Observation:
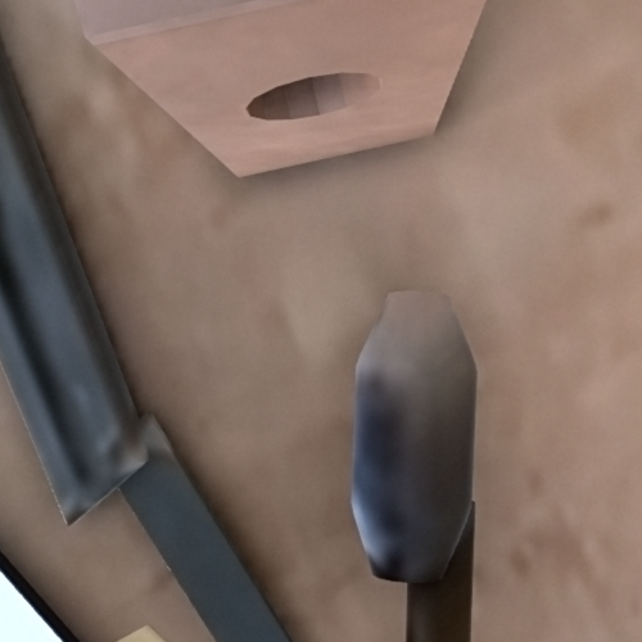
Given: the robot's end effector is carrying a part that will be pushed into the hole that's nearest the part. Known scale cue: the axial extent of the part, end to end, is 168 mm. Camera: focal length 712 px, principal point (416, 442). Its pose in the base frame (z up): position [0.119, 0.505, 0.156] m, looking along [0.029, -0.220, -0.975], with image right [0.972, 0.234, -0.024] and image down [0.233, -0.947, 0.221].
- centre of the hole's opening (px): (314, 98)
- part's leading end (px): (418, 295)
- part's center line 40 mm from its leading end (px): (411, 566)
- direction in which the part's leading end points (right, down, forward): [0.03, -1.00, -0.04]
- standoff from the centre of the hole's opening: 30.1 mm
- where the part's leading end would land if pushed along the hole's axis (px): (372, 77)

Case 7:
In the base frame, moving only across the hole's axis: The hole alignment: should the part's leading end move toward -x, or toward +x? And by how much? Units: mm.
-x, 7.9 mm

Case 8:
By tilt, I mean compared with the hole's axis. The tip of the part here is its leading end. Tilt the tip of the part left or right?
Left

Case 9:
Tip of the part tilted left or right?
Right

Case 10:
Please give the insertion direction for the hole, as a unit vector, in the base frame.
[-0.44, 0.90, 0.00]

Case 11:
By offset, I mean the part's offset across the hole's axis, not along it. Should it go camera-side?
No.

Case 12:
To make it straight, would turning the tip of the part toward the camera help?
Yes

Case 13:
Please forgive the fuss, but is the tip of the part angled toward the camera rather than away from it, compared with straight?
No

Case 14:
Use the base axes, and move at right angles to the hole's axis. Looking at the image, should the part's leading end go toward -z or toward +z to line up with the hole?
-z

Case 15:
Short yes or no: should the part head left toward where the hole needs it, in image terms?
Yes

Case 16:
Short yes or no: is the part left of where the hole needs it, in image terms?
No

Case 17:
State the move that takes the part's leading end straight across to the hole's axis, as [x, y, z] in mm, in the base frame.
[-7.9, -3.8, -3.0]
